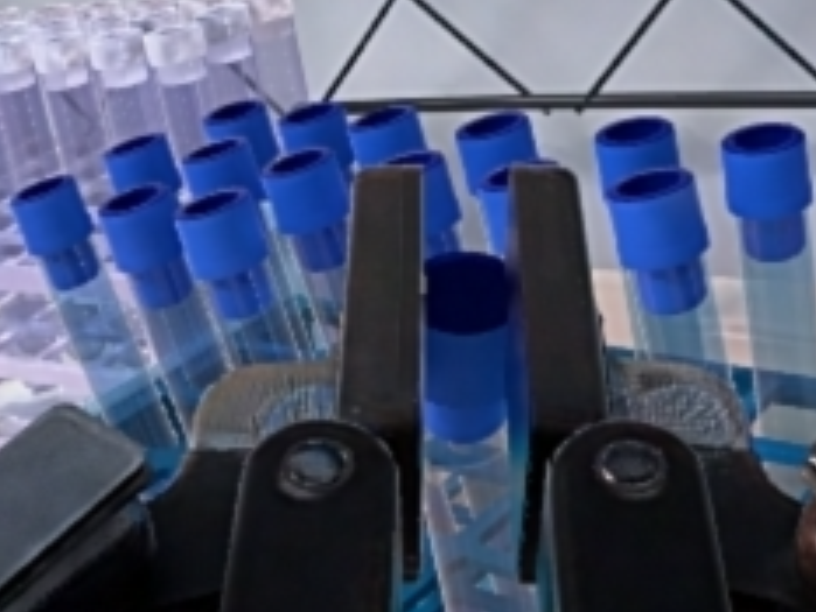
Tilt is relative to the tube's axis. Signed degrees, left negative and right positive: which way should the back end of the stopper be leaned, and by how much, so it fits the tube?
-7.4°
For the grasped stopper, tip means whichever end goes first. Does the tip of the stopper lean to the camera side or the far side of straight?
It leans to the far side, by 19.6°.
